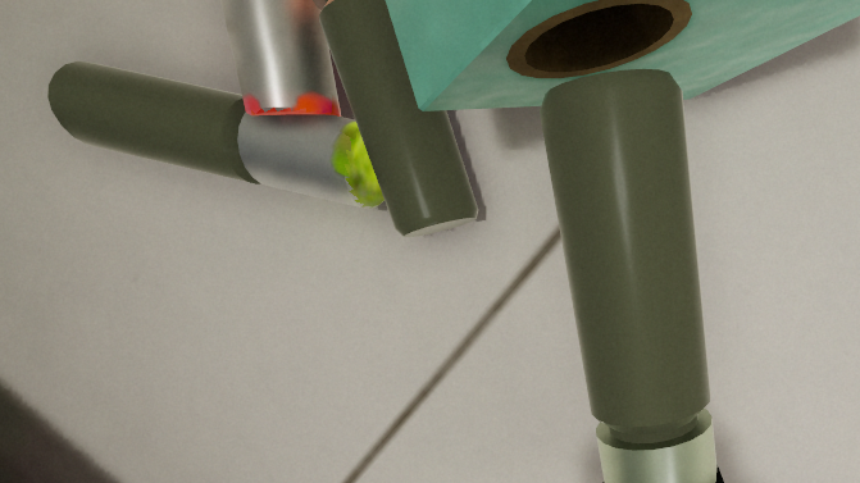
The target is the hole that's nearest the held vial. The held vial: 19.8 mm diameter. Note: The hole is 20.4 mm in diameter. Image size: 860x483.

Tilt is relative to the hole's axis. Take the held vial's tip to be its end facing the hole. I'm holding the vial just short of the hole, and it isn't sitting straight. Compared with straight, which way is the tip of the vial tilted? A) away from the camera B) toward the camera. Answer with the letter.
B
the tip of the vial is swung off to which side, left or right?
right
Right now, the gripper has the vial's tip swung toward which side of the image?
Right
